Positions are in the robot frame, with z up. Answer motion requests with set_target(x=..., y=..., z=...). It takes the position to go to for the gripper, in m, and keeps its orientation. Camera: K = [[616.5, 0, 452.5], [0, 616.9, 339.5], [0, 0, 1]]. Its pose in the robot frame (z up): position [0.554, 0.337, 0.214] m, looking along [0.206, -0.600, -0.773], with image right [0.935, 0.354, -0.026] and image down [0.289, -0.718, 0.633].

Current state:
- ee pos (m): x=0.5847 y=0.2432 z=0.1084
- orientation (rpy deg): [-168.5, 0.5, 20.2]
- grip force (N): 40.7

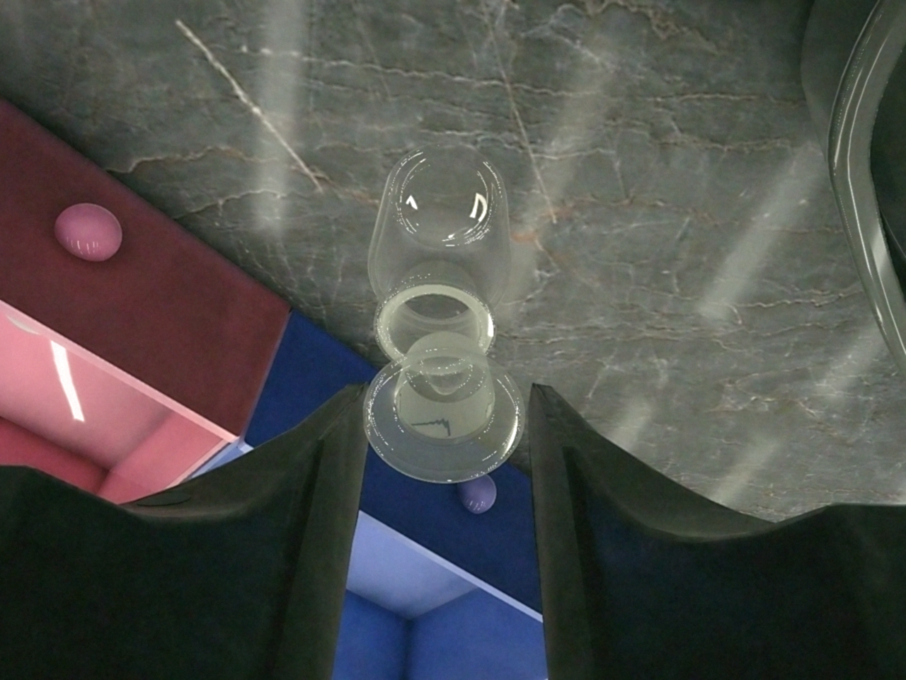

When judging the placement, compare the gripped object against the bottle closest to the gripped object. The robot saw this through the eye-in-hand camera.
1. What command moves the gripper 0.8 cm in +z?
set_target(x=0.5847, y=0.2432, z=0.1164)
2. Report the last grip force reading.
40.7 N
